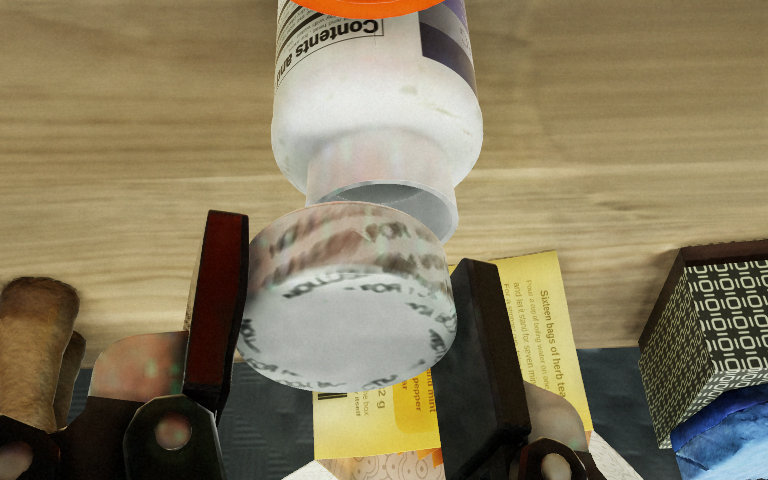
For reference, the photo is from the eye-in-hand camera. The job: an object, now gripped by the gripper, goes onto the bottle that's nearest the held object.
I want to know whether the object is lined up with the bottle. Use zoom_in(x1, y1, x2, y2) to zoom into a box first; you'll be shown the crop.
zoom_in(100, 90, 470, 460)
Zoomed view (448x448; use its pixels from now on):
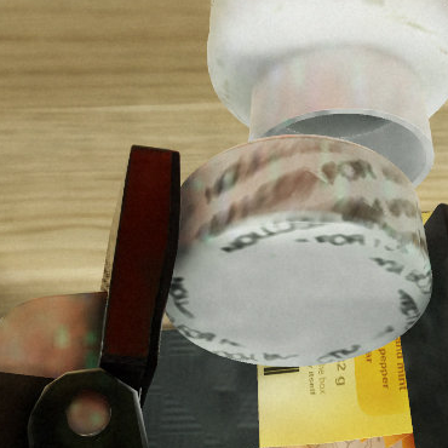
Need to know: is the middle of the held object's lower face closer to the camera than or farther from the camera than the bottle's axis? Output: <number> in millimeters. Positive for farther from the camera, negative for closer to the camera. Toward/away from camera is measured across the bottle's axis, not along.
-2.5
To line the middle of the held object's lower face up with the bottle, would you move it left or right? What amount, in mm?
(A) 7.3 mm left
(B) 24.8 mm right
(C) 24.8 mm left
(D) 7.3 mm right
D
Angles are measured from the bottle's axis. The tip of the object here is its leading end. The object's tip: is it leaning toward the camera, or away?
away
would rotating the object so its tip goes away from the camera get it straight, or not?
no
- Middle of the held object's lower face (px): [297, 213]
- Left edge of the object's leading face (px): [174, 219]
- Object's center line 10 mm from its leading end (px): [298, 265]
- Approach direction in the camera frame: [-0.04, -0.85, 0.53]
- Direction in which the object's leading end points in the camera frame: [-0.06, -0.76, 0.65]
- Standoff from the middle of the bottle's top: 10.5 mm
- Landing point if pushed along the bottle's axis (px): [296, 157]
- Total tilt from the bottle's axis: 9 degrees
